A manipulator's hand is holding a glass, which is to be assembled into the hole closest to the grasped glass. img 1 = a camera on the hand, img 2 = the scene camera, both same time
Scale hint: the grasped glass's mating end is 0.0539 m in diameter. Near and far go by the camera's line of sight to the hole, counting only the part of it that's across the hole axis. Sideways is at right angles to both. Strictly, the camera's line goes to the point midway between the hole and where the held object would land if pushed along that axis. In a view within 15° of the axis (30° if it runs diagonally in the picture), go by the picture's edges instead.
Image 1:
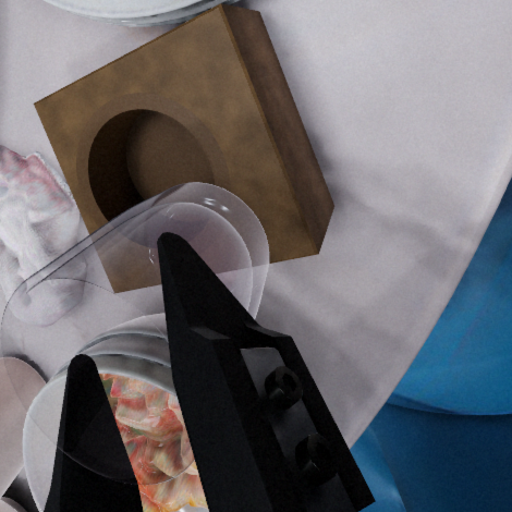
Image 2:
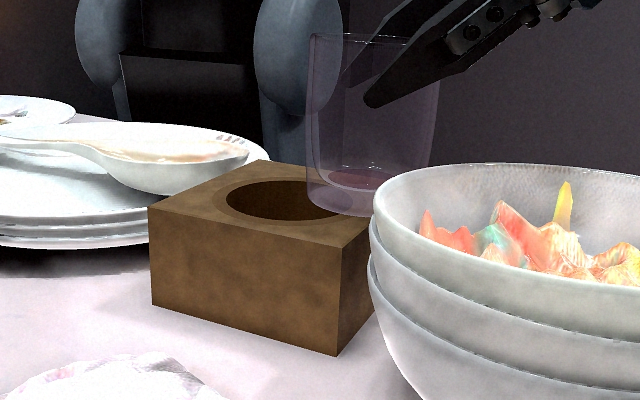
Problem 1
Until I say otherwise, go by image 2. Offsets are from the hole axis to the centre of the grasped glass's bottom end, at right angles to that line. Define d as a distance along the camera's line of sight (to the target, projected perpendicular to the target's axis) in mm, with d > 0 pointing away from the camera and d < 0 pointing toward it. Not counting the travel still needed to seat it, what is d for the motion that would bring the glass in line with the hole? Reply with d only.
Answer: -1

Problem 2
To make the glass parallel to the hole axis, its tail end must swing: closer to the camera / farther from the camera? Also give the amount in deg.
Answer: Closer, 1 degree

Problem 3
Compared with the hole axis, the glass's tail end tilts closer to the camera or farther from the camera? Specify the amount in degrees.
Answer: Farther, 1 degree

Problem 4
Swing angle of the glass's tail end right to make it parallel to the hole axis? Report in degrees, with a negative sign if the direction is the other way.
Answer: -1

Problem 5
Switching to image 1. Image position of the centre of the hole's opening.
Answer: (147, 181)

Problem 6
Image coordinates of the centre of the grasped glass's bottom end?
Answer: (204, 244)

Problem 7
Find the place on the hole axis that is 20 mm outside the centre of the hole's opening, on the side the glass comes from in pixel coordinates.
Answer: (117, 199)

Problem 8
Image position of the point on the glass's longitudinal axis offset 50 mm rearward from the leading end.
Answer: (135, 329)

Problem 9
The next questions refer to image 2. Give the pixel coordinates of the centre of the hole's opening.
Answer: (289, 198)

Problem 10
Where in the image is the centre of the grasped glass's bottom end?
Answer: (362, 199)

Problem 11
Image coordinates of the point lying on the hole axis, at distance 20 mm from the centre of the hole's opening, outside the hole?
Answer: (290, 154)

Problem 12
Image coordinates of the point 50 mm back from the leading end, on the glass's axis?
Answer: (372, 85)

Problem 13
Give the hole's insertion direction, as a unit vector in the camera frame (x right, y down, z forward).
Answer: [-0.04, 0.95, 0.32]

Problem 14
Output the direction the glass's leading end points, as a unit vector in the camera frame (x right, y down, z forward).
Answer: [-0.06, 0.95, 0.31]

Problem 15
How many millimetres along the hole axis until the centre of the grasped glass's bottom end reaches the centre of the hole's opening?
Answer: 1 mm

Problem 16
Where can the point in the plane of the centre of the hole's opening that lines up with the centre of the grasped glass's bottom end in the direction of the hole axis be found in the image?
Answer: (362, 201)

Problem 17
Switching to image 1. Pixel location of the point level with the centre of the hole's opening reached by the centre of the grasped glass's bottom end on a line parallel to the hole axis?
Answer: (205, 243)

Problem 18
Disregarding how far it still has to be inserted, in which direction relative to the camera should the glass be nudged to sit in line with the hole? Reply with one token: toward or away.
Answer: away
